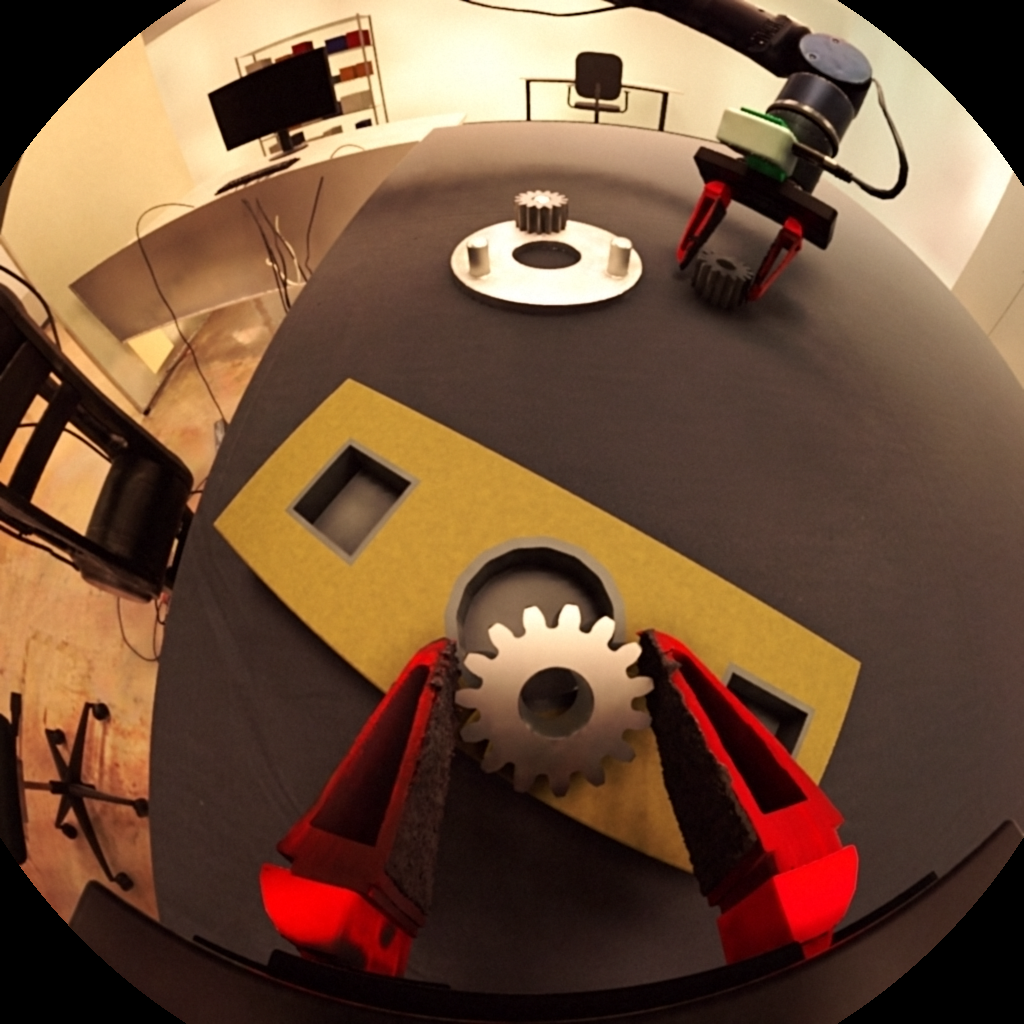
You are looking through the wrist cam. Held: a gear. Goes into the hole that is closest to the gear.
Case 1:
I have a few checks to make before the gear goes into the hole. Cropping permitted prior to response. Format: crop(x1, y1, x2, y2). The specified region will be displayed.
crop(270, 450, 740, 920)
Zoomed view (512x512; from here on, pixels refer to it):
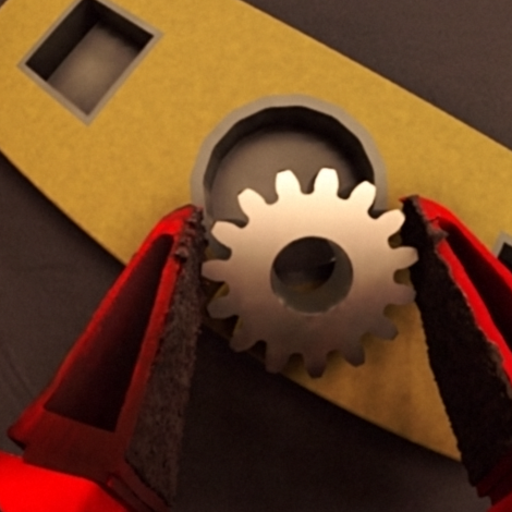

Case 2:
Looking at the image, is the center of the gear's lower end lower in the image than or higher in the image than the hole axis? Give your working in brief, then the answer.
Leading end at [304, 261], hole at [289, 185]
Gap along the axis ≈ 3.4 mm
Pushed straight in, it lands at [303, 262]
Its miss has a component of 77.1 px down in the image
Scale that way ≈ 3.85 px/mm
Offset = 77.1 / 3.85 = 20.0 mm
Answer: lower

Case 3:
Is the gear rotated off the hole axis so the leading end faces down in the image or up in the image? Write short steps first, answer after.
Leading end at [304, 261]
20 mm back along its center line: [310, 272]
If it were straight, that would be at [309, 256]
The difference has a component of 16.1 px down in the image
At about 4.9 px/mm, that's 16.1 / 4.9 = 3.3 mm
Its top leans asin(3.3 / 20) = 9° that way, so its leading end points up in the image
Answer: up

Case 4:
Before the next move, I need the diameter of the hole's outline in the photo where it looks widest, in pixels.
172

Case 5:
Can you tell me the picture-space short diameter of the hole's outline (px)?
165

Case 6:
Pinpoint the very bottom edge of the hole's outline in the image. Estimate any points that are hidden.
[290, 272]

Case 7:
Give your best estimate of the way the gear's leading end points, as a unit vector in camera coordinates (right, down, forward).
[0.03, 0.31, 0.95]
